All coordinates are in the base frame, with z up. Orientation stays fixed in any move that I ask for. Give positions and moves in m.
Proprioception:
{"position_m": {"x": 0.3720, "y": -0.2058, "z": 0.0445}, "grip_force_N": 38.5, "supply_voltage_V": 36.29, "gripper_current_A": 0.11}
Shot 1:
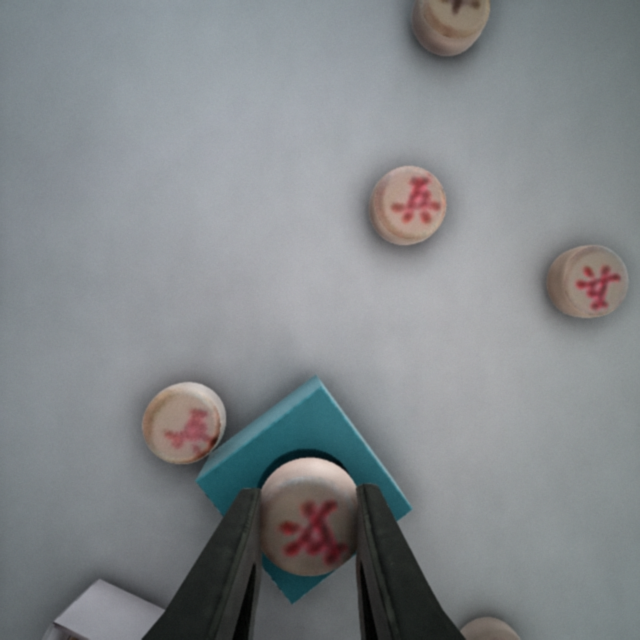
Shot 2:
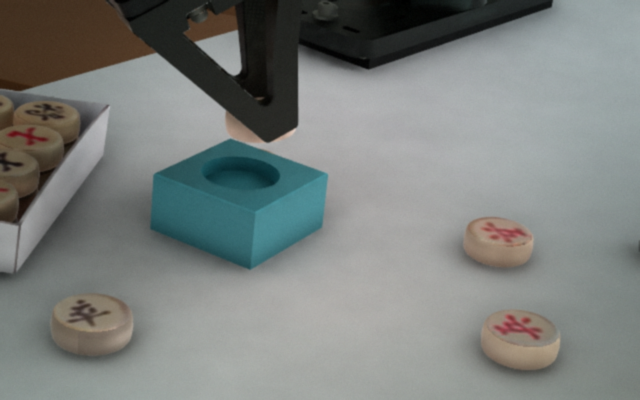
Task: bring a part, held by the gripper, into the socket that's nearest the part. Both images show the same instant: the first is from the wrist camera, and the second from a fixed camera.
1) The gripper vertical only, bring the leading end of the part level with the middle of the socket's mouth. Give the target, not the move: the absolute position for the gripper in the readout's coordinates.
{"x": 0.3720, "y": -0.2058, "z": 0.0280}
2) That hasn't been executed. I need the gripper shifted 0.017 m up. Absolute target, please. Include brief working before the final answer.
Now at {"x": 0.3720, "y": -0.2058, "z": 0.0445}
Move by {"x": 0.0000, "y": 0.0000, "z": 0.0170}
x: 0.3720 + 0.0000 = 0.3720
y: -0.2058 + 0.0000 = -0.2058
z: 0.0445 + 0.0170 = 0.0615
Final answer: {"x": 0.3720, "y": -0.2058, "z": 0.0615}
